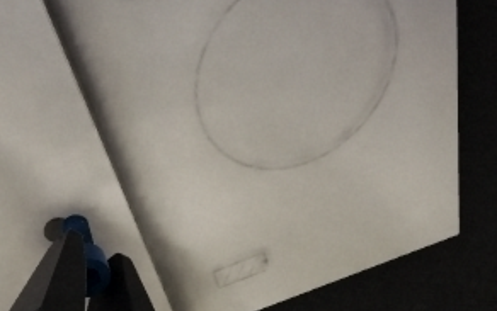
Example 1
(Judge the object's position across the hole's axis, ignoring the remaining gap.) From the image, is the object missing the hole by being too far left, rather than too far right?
No
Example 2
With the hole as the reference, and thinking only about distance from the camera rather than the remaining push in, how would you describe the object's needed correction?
Further from the camera
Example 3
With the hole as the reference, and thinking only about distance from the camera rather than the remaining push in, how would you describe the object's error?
Closer to the camera than the target
